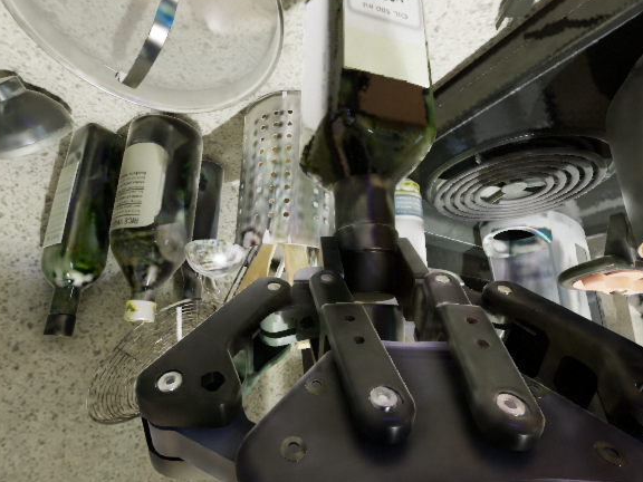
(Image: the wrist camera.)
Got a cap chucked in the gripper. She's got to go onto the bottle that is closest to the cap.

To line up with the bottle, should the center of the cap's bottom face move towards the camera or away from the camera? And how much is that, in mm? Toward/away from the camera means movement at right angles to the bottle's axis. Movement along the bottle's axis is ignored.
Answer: Can't tell exactly from this view: probably between 1 mm away and 12 mm away. I'd look again from closer, or from another side.
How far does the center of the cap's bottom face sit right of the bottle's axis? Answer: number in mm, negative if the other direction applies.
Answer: 0
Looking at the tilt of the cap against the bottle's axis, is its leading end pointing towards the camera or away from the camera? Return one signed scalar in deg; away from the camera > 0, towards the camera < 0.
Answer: -4.4
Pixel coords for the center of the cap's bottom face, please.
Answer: (366, 306)
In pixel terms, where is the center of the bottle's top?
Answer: (367, 297)
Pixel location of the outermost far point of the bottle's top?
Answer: (367, 302)
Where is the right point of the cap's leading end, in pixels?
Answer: (403, 306)
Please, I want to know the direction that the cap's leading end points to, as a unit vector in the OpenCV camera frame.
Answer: [0.02, -0.97, 0.23]
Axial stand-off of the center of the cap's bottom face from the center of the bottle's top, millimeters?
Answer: 5 mm
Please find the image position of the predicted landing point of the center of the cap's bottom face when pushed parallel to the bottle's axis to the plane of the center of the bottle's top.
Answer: (366, 295)
